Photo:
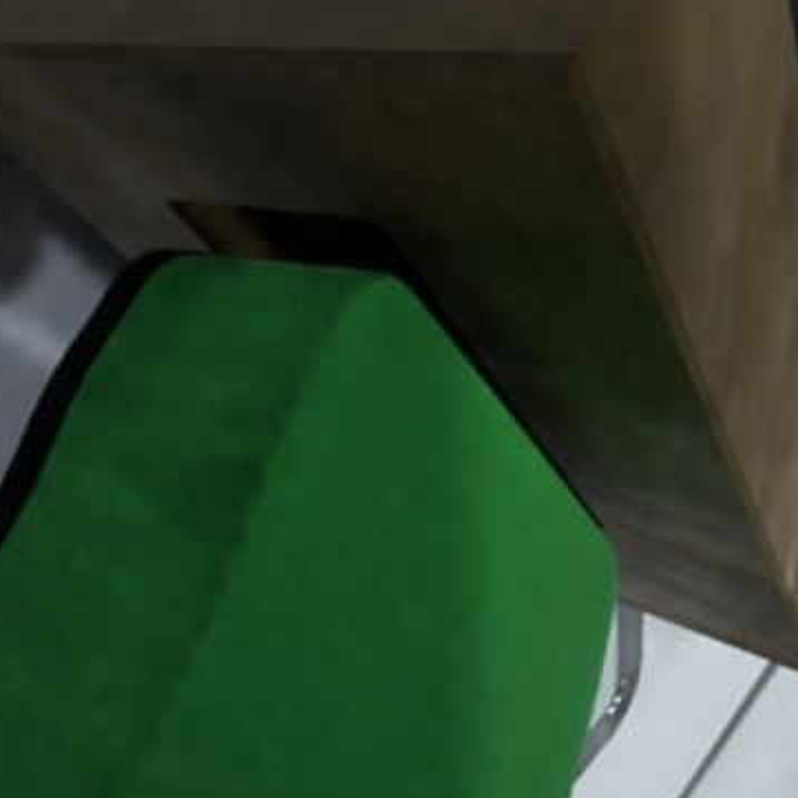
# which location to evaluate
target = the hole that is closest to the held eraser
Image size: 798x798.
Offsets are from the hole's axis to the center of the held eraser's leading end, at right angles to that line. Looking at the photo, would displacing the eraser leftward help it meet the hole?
Yes

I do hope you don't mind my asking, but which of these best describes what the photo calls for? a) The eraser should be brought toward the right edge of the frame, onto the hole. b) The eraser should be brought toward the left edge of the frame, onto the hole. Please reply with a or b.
b

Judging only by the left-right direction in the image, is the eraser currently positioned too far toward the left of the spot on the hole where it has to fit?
No

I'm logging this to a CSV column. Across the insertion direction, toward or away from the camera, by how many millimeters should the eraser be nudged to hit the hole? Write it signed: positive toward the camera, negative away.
-8

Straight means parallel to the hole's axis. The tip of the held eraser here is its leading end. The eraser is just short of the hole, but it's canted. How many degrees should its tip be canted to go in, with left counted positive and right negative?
-2°

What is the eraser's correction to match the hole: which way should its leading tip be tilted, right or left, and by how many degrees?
Right, 2 degrees
